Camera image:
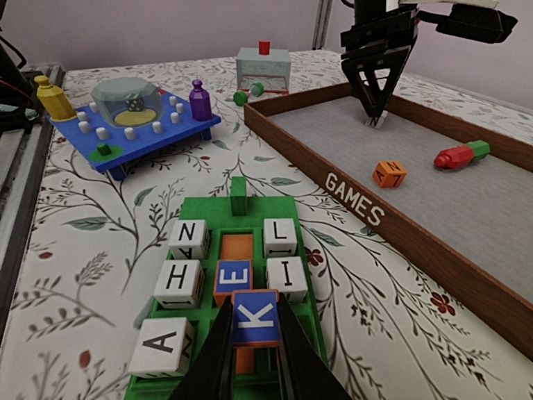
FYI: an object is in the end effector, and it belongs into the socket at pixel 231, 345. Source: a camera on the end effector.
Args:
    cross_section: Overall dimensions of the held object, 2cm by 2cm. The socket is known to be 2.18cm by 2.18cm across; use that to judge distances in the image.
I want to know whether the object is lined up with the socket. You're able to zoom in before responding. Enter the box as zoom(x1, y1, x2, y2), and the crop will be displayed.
zoom(190, 220, 370, 400)
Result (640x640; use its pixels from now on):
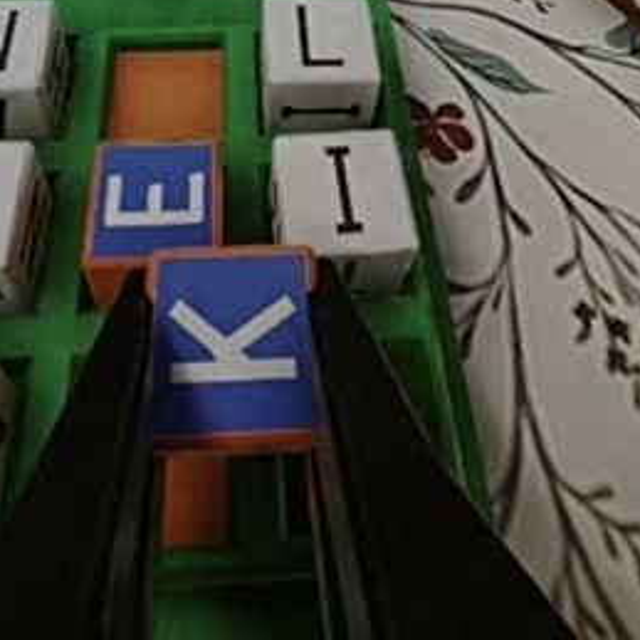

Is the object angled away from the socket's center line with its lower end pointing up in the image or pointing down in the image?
Up

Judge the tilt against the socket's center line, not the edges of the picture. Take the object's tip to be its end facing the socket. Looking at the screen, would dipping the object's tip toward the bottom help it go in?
Yes

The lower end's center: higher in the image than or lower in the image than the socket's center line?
Higher

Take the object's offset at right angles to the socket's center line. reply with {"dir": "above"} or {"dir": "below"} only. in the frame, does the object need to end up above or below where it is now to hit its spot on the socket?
{"dir": "below"}
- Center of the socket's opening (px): (147, 445)
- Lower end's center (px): (232, 363)
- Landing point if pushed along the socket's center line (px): (232, 391)
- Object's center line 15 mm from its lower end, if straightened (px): (233, 327)
